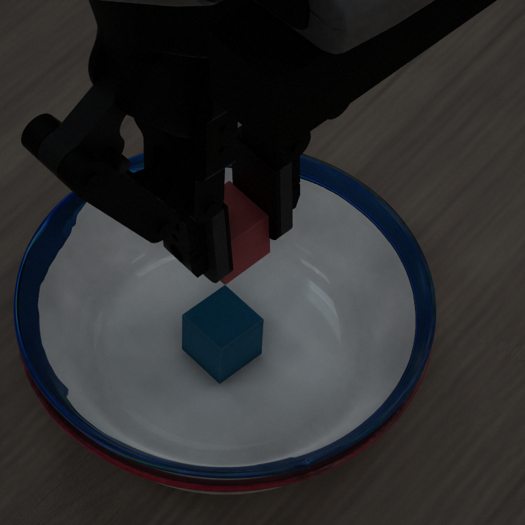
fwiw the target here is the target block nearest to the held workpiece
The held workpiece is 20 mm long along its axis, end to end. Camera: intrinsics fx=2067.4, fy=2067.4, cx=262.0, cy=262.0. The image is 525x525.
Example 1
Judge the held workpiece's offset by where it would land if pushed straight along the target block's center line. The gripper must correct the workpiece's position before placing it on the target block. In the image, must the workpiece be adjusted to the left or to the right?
To the left
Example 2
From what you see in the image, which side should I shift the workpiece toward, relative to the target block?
The left
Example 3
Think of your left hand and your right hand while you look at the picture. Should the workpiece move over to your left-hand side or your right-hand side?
It should move over to the left-hand side.
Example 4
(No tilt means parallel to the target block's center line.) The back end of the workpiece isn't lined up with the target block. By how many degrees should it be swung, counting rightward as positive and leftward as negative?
+3°
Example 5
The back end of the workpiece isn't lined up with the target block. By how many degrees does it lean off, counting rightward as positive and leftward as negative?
-3°
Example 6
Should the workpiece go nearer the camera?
Yes
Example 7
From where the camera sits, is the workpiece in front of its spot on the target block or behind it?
behind
